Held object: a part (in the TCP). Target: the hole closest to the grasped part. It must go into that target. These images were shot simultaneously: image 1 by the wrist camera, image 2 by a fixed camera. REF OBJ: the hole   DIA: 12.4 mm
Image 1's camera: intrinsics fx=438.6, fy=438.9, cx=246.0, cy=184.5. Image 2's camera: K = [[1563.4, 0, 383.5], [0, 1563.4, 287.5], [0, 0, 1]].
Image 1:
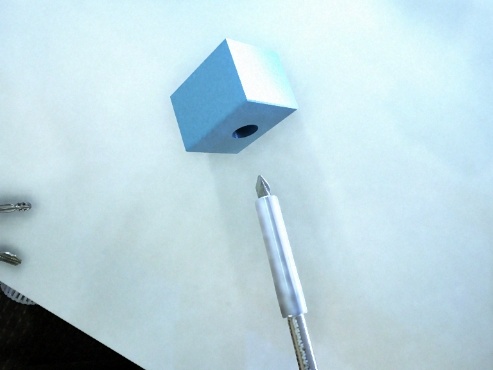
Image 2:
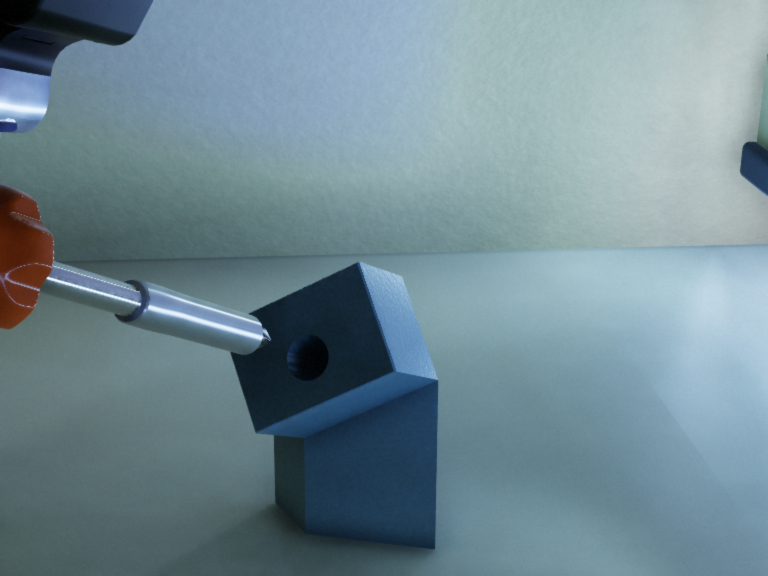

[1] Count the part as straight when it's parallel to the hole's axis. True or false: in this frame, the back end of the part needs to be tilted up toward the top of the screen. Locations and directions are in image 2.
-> False
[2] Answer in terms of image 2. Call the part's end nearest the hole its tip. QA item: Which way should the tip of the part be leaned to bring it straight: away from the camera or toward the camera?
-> The tip should be leaned 4° away from the camera.
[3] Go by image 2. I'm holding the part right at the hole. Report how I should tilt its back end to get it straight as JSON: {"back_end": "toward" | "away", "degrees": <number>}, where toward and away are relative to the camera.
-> {"back_end": "toward", "degrees": 4}
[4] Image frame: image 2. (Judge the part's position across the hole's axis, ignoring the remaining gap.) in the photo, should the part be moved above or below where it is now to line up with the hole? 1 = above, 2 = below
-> 2
